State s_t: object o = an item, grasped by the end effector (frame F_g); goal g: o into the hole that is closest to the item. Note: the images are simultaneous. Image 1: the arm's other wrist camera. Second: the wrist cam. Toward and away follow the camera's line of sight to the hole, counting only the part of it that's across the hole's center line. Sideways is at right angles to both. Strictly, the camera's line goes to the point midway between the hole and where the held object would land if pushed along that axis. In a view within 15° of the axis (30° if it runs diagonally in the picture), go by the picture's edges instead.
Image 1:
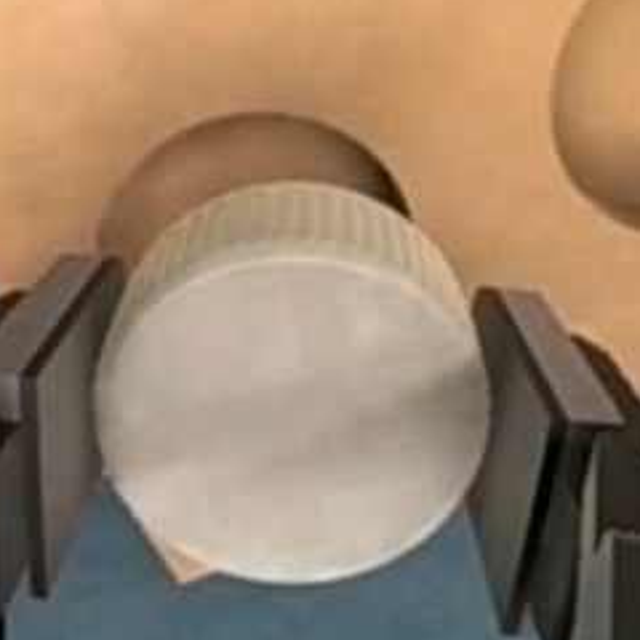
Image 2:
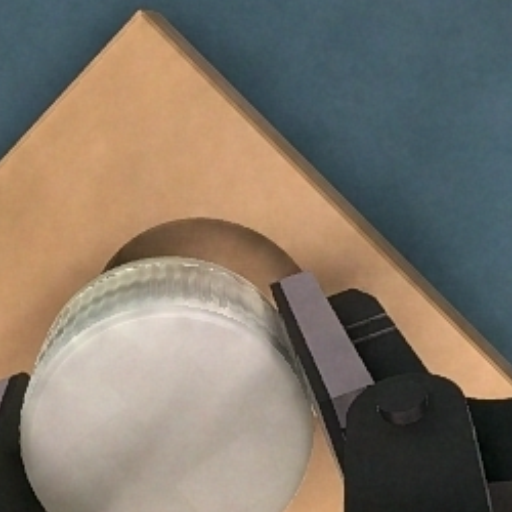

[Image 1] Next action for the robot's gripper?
Tilt the item's back end 7° right and 7° to the far side, pivoting on its leading end. Shift the item 2 mm left and 1 mm to the near side. Then slide it straight in.

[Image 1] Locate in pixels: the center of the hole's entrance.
(256, 268)

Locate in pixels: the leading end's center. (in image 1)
(293, 351)

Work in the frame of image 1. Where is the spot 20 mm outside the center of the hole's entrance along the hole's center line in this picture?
(272, 345)

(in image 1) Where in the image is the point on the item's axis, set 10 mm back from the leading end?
(291, 392)

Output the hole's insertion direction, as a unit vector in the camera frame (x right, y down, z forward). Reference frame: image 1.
[-0.11, -0.50, 0.86]

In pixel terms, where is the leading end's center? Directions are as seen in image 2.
(169, 379)

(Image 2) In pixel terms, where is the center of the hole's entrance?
(203, 333)

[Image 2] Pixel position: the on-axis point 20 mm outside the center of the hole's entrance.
(185, 380)

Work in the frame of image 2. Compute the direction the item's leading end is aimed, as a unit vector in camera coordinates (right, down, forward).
[-0.05, -0.20, 0.98]

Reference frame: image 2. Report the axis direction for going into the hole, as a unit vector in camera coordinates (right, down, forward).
[0.13, -0.17, 0.98]

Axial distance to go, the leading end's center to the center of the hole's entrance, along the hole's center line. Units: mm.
20 mm

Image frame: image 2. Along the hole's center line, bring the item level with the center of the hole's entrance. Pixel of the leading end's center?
(189, 333)

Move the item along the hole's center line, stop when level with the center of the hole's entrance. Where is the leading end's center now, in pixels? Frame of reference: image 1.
(274, 274)
